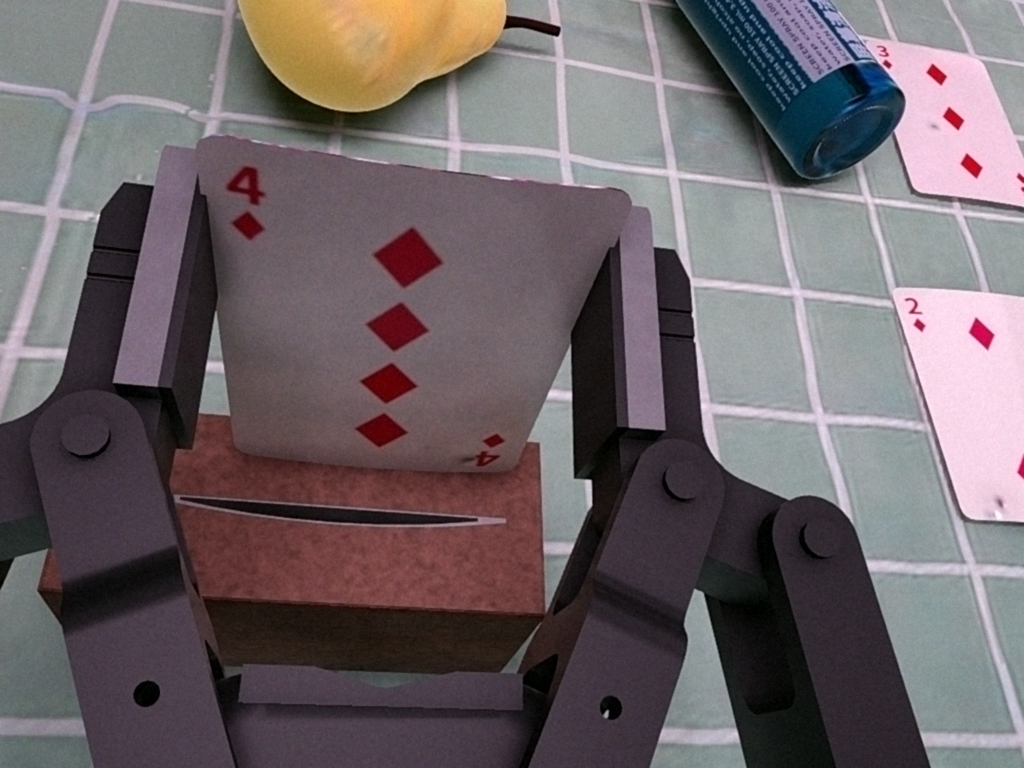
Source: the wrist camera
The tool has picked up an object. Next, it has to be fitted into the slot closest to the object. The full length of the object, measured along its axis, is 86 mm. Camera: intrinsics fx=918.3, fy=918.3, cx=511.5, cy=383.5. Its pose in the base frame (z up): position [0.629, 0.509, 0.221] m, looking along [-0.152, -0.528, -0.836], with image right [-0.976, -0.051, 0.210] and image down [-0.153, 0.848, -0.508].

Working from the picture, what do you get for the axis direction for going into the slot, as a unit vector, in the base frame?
[0.00, 0.00, -1.00]

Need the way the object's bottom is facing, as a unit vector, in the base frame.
[-0.02, 0.00, -1.00]

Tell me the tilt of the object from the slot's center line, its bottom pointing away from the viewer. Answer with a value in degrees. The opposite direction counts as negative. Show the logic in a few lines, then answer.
If it were straight, the object would be seen about 26° from end-on
It's seen about 26° from end-on
Its tail end leans 26 - 26 = 0°
Answer: 0

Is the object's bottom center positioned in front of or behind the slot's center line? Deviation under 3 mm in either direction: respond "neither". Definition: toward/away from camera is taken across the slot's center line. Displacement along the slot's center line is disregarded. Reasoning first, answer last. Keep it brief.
Bottom at (377, 464), slot at (332, 515)
Gap along the axis ≈ 0.5 mm
Pushed straight in, it lands at (377, 465)
Its miss has a component of 54.9 px away from the viewer
Scale that way ≈ 4.57 px/mm
Offset = 54.9 / 4.57 = 12.0 mm
Answer: behind

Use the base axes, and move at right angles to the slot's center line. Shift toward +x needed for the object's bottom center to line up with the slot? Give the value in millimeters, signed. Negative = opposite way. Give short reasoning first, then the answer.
Move to the right ≈ -7.2 mm, along [-1.00, 0.01, 0.00]
Move away from the viewer ≈ -12.0 mm, along [-0.01, -1.00, 0.00]
x: -7.2 × -1.0 + -12.0 × -0.01 = 7.3 mm
Answer: +7.3

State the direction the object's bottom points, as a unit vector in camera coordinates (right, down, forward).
[-0.19, 0.51, 0.84]

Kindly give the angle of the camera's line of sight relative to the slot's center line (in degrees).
23°

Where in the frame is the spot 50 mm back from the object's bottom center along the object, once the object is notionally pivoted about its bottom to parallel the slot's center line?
(404, 328)
